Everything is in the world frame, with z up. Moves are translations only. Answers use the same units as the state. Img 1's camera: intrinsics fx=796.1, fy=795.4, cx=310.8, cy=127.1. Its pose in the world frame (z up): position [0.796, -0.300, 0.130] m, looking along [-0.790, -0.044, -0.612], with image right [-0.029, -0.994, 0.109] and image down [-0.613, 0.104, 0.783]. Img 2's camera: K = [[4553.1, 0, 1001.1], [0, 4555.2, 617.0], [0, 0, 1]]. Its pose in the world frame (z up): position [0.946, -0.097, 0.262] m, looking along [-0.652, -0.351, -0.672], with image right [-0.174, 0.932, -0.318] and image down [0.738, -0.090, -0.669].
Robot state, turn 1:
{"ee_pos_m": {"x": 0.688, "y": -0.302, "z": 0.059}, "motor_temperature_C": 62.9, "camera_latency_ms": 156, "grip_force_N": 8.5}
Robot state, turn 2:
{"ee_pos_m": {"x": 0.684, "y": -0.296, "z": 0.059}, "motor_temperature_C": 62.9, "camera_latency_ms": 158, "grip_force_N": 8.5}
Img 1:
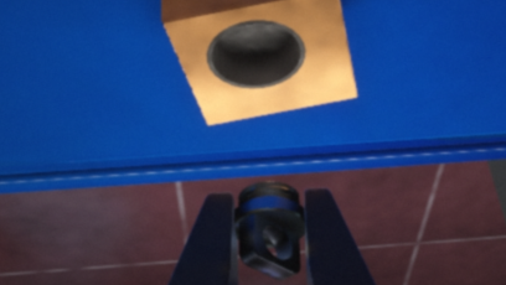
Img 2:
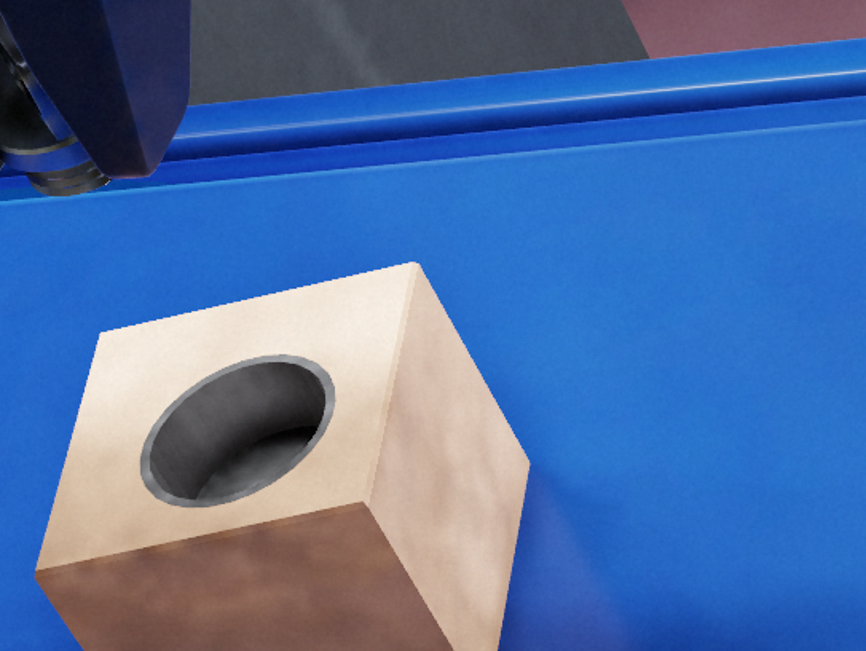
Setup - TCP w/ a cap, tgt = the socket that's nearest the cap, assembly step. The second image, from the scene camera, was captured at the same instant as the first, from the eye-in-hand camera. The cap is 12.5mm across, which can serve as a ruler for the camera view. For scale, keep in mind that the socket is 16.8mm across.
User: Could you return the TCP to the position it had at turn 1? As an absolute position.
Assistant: {"x": 0.688, "y": -0.302, "z": 0.059}
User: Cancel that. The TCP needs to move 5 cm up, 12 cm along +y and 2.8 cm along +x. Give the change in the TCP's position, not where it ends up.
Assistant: {"x": 0.028, "y": 0.120, "z": 0.050}
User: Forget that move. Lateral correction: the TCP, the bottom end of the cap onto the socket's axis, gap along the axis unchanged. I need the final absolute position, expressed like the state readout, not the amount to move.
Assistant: {"x": 0.686, "y": -0.296, "z": 0.059}
